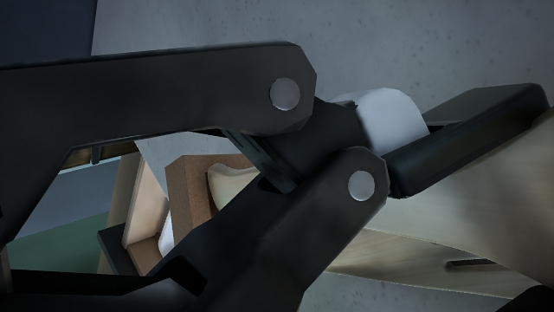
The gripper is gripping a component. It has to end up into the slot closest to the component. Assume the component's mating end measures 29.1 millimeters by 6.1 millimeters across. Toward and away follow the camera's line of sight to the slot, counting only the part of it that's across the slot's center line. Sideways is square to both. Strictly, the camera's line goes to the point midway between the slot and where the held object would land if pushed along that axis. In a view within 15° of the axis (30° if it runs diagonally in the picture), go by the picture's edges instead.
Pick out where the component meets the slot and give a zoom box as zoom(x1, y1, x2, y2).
zoom(160, 130, 270, 240)
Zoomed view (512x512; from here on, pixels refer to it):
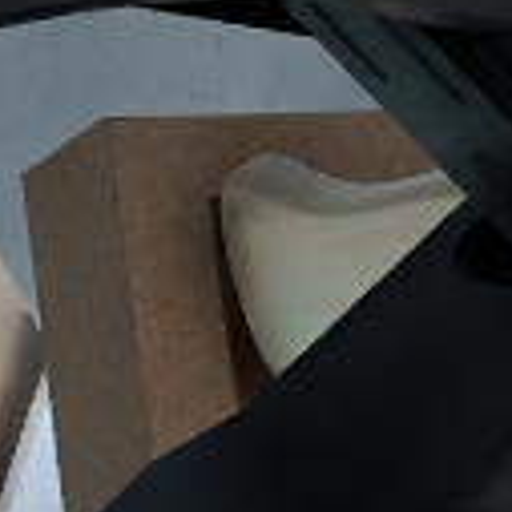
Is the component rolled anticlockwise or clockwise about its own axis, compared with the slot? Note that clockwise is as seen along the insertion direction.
Anticlockwise
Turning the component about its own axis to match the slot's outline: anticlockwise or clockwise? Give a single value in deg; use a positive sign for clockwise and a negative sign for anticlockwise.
15
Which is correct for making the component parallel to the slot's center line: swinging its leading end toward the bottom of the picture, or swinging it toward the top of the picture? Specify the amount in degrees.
10° down
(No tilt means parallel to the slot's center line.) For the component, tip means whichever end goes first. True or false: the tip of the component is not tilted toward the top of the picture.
False
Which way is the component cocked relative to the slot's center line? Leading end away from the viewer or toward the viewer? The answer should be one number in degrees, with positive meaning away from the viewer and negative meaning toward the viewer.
12
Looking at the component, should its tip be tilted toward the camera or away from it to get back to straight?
toward
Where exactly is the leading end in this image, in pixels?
(253, 276)
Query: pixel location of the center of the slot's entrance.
(253, 301)
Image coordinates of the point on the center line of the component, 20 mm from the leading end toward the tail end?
(310, 281)
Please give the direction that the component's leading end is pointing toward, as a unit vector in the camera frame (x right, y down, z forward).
[-0.42, 0.02, 0.91]
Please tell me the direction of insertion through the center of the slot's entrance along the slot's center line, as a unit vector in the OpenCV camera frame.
[-0.52, 0.26, 0.81]
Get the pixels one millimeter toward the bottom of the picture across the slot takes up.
8.3
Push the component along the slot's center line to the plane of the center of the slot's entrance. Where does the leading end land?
(250, 278)
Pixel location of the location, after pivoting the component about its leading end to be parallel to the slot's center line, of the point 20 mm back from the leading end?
(328, 238)
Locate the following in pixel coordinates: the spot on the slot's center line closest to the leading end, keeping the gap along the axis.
(257, 299)
